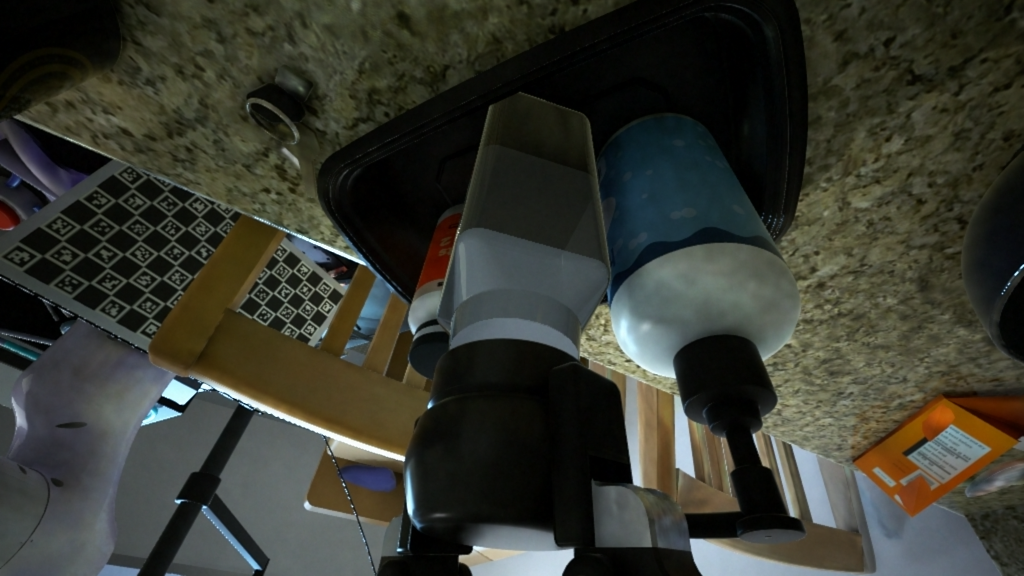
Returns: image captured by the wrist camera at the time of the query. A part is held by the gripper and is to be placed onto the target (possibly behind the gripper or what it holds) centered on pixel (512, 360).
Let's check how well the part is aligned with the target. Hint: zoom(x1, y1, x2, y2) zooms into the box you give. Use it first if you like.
zoom(370, 246, 700, 576)
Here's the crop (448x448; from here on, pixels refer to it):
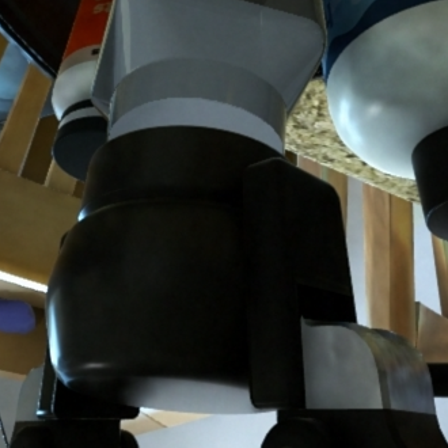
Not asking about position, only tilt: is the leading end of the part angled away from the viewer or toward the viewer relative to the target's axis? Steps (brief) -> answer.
If it were straight, the part would be seen about 59° from end-on
It's seen about 63° from end-on
Its back end leans 63 - 59 = 4° away from the viewer, so its leading end points toward the viewer
Answer: Toward
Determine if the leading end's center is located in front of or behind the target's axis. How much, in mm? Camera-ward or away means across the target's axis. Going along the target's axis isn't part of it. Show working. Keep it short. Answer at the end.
Leading end at [193, 179], target at [194, 155]
Gap along the axis ≈ 6.4 mm
Pushed straight on, it lands at [195, 155]
Its miss has a component of 0.3 px toward the viewer
Scale that way ≈ 2.36 px/mm
Offset = 0.3 / 2.36 = 0.1 mm
Answer: 0.1 mm in front
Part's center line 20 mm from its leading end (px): [186, 269]
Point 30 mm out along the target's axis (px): [182, 284]
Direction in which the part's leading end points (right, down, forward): [0.08, -0.77, 0.63]
